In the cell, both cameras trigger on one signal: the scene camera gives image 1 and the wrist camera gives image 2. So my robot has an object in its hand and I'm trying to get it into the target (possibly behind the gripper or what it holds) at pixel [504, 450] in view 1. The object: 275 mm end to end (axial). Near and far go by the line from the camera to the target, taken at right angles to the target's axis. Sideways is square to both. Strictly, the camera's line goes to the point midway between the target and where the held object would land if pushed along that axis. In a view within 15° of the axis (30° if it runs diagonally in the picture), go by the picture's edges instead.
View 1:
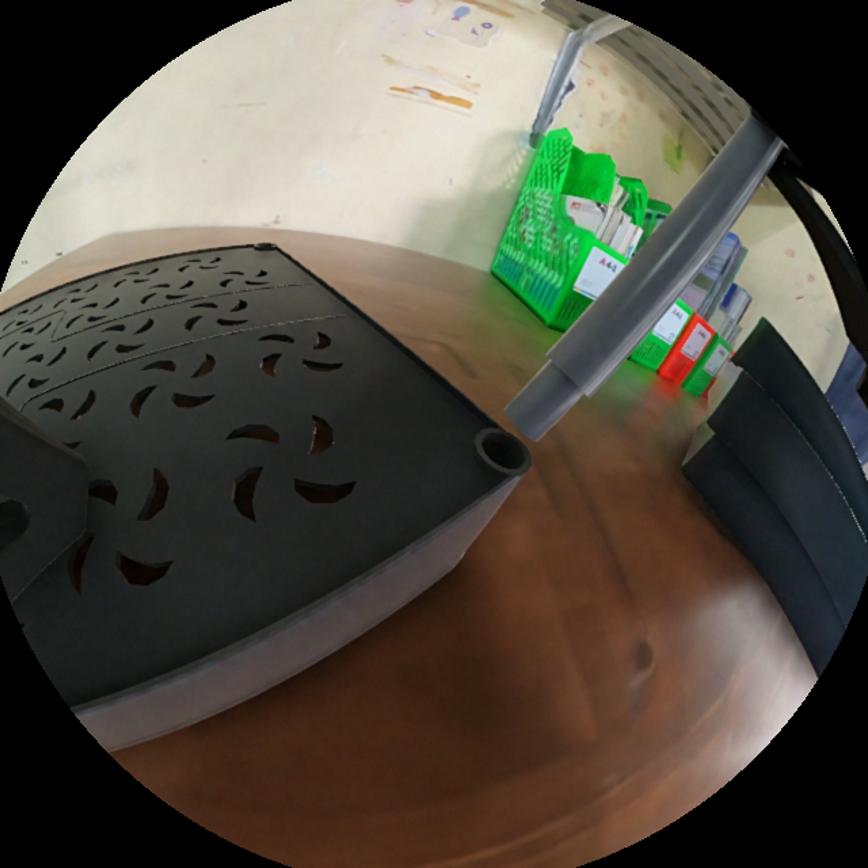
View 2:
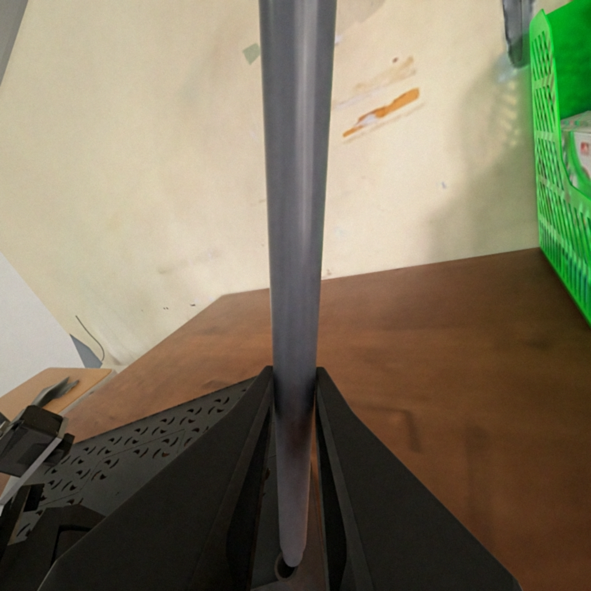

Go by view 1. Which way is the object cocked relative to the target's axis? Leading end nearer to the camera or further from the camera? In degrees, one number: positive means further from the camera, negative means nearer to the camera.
-19
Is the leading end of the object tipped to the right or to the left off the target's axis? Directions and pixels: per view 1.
Left
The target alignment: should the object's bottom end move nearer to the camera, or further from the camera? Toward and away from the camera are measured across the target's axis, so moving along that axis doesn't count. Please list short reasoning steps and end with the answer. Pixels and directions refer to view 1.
View 1: leading end at (521, 424), target at (504, 450)
View 2: leading end at (292, 553), target at (286, 564)
Let g be the gap along the axis, d the offset away from view 1's camera, and s the offset to the right in view 1
s ≈ 0.2 mm
In view 1 it looks 8.3 mm out along the axis: 0.8 g + 0.6 d = 8.3
In view 2 it looks 6.2 mm across the axis (right is positive): 0.93 d - 0.38 s = 6.2
Solving: g = 5.3 mm, d = 6.7 mm
So: Nearer
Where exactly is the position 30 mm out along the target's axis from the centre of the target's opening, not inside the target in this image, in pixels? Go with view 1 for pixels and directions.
(562, 353)
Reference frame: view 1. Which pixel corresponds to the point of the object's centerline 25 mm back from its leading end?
(585, 356)
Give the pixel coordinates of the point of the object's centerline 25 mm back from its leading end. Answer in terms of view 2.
(292, 535)
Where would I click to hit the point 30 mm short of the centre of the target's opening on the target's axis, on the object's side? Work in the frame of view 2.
(267, 539)
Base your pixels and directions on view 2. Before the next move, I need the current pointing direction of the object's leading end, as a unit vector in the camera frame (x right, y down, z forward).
[-0.01, 0.89, 0.47]
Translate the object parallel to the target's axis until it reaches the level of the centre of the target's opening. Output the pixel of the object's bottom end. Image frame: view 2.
(295, 558)
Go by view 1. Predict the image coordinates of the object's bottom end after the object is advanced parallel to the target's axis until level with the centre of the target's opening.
(512, 438)
